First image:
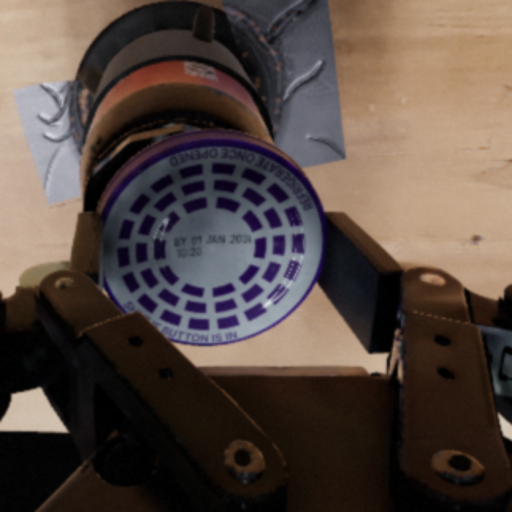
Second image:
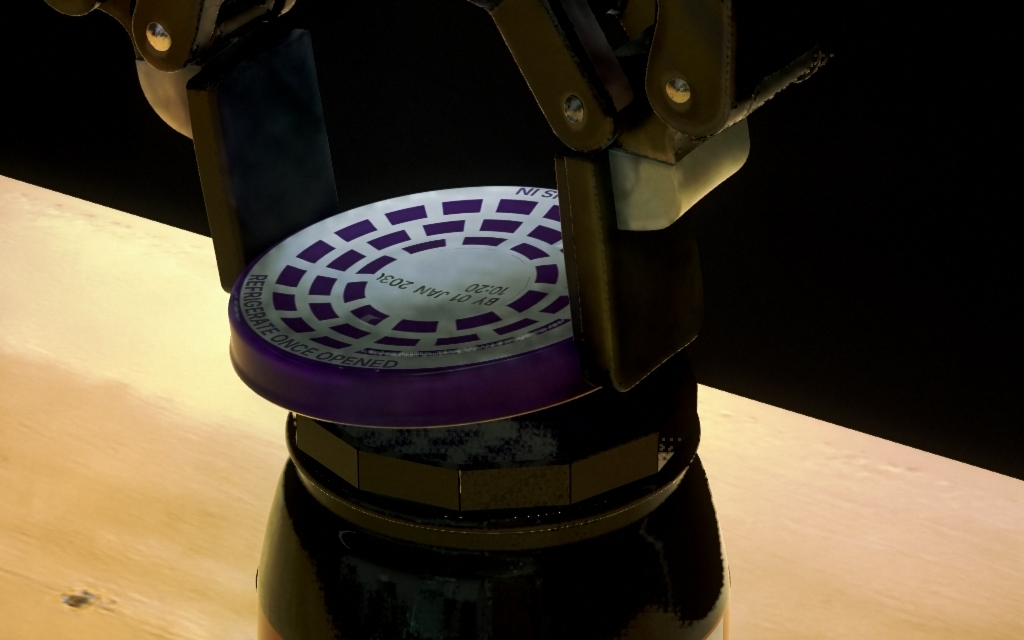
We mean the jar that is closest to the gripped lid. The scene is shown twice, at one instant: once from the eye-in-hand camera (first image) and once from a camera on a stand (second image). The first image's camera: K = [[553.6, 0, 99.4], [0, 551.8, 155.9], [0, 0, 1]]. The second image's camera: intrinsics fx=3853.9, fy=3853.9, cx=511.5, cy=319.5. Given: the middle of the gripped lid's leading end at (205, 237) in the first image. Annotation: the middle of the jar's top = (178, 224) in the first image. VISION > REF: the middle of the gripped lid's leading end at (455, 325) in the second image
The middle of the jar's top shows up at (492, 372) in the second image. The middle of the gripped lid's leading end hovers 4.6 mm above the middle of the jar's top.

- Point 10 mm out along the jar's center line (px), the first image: (179, 241)
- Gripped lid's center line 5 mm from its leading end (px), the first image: (208, 245)
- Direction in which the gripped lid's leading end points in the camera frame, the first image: [0.01, -0.33, 0.95]
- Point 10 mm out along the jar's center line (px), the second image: (491, 311)
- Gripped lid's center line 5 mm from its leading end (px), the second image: (451, 295)
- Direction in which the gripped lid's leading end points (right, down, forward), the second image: [0.11, 0.90, 0.42]
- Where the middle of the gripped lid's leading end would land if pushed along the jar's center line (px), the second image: (456, 353)
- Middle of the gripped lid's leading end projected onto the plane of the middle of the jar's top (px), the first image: (204, 229)
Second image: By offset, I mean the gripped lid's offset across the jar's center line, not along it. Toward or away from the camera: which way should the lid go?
Toward the camera
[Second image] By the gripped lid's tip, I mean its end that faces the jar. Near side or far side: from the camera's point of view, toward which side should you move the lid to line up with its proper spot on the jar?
Near side
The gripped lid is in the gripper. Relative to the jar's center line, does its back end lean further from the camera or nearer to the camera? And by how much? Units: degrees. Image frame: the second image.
2 degrees further
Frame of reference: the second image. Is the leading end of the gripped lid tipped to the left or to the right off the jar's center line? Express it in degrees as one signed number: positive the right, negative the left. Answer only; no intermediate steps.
6
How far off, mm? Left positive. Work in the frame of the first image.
-7.7 mm
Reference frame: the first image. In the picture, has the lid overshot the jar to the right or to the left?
It has overshot to the right.
